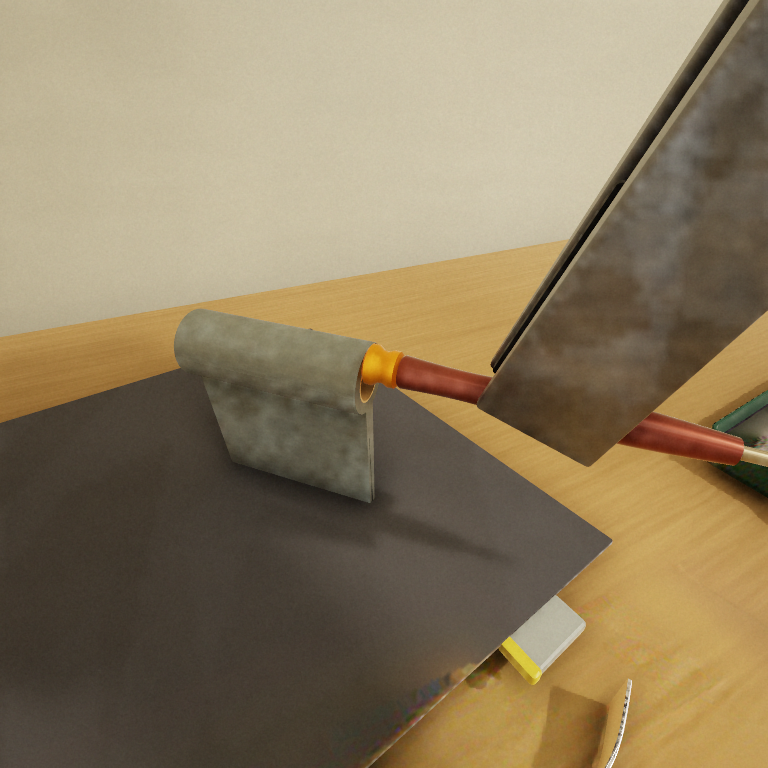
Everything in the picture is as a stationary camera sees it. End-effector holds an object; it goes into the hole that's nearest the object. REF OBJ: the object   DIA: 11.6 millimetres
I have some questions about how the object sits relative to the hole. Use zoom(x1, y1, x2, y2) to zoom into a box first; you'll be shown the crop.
zoom(270, 260, 510, 500)
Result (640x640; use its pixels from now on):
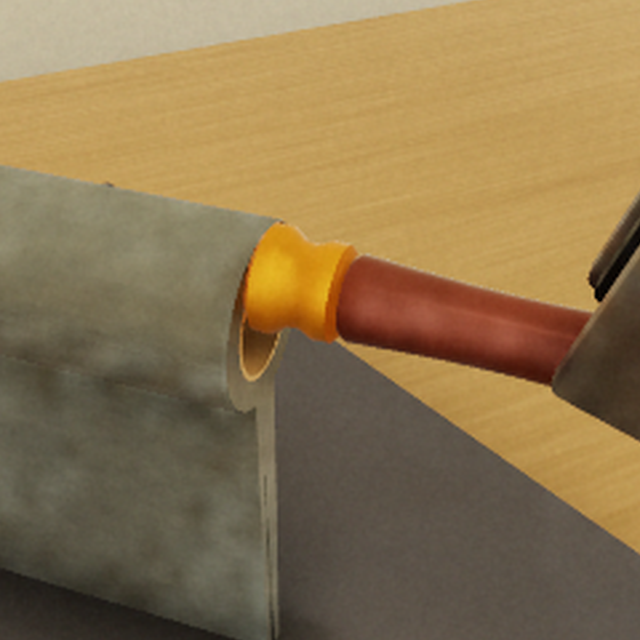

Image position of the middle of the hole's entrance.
(264, 317)

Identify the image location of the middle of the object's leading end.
(262, 275)

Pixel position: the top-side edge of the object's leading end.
(275, 221)

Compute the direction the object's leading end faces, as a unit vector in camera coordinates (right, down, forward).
[-0.93, -0.23, 0.27]

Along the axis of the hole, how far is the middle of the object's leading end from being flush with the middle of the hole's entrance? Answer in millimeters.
1.4 mm

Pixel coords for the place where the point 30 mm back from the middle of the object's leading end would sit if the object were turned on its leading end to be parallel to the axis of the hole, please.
(545, 334)

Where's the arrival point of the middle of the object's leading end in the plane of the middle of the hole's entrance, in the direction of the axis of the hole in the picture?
(250, 272)

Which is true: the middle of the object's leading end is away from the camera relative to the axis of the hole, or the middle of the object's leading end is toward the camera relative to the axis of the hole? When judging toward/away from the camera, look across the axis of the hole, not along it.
toward

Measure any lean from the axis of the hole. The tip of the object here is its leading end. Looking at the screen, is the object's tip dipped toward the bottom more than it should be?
No

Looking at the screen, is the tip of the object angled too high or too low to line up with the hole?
Too high

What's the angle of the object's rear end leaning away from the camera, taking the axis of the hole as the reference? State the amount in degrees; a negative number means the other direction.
0
